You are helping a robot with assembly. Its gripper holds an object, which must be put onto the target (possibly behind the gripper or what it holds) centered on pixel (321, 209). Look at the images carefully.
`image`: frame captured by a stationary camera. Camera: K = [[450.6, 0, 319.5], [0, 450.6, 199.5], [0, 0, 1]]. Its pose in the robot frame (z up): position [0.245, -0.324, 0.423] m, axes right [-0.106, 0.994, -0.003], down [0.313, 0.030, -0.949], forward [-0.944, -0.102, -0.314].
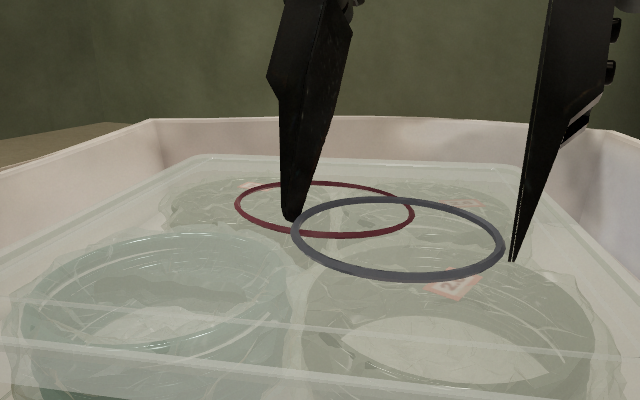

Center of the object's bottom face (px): [394, 234]
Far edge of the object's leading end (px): [387, 202]
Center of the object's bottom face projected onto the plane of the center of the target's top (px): [393, 247]
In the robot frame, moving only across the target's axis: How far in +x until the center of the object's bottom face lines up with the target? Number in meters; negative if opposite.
-0.026
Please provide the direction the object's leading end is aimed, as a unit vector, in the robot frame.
[0.01, -0.01, -1.00]
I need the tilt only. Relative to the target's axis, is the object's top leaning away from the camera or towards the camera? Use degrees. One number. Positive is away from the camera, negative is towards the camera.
0
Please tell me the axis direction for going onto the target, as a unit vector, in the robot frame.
[0.00, 0.00, -1.00]
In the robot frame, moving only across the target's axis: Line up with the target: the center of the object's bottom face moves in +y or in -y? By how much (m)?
-y, 0.020 m
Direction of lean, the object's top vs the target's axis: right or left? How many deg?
Right, 1°
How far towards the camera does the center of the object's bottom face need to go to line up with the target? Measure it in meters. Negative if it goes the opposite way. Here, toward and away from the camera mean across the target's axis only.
-0.026
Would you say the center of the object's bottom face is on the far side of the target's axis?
No
